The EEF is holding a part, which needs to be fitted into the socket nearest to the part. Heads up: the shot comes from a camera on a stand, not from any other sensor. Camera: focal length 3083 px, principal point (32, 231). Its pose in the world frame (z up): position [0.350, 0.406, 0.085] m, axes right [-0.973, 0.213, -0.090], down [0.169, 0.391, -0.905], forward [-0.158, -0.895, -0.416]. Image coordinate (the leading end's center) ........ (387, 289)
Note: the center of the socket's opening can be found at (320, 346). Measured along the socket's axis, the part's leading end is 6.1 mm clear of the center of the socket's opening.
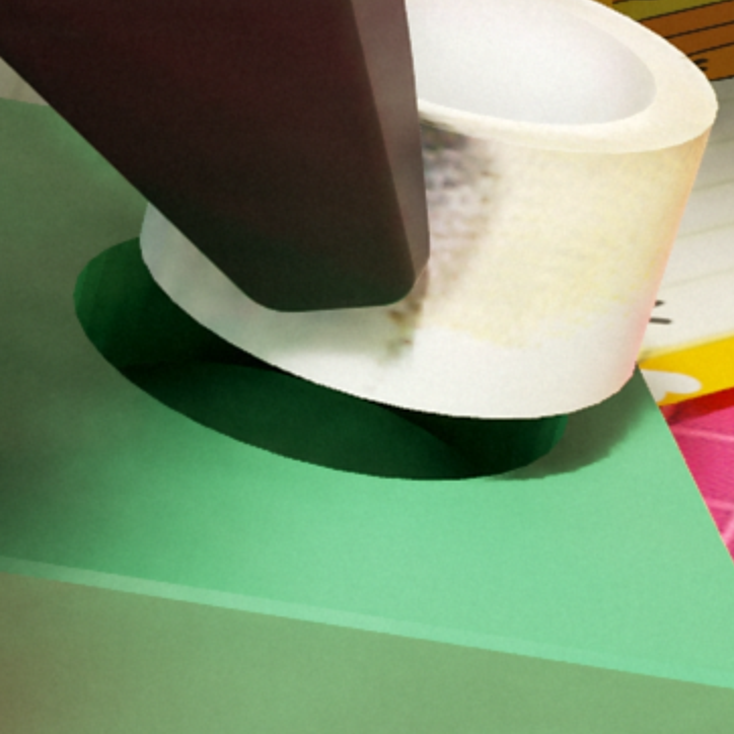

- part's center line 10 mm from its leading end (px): (424, 157)
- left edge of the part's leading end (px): (143, 221)
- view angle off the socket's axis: 65 degrees
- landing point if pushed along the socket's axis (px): (364, 366)
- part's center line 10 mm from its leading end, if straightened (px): (426, 157)
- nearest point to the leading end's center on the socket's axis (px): (343, 270)
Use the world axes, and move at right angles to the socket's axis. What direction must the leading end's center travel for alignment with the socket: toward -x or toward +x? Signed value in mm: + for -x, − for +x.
-2
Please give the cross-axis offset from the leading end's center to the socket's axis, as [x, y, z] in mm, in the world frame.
[2.4, -2.3, 0.9]
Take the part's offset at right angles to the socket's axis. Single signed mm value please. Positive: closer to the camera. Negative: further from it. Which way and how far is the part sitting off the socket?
1
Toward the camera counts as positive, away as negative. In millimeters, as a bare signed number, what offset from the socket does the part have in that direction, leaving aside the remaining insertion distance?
1
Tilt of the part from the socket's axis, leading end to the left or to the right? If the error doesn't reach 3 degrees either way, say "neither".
neither
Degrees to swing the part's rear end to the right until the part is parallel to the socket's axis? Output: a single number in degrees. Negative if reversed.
1
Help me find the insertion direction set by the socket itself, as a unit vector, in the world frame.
[0.29, -0.07, -0.95]
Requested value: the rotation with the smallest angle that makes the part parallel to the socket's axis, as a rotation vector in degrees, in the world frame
[0, -1, 0]
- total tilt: 1 degree
